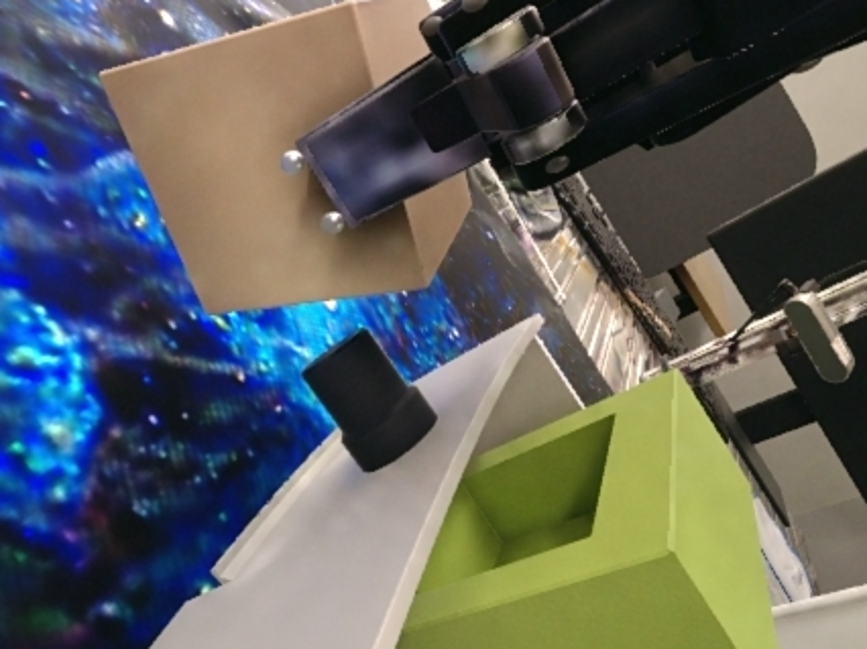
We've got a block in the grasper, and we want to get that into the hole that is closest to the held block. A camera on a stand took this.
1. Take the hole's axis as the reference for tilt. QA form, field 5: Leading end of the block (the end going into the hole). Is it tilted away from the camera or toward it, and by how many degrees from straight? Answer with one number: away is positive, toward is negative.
22°
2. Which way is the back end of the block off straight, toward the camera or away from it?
Toward the camera, by 22°.
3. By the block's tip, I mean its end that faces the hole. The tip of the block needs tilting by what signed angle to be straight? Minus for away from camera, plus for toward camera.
+22°
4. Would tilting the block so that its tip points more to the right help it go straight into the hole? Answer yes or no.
yes
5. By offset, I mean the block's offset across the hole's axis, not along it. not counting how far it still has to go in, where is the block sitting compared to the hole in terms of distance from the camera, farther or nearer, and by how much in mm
farther, 2.6 mm
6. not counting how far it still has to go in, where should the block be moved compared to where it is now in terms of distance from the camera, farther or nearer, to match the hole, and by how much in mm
nearer, 2.6 mm
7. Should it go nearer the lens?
Yes
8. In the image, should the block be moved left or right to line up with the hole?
Left
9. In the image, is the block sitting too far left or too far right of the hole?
Right
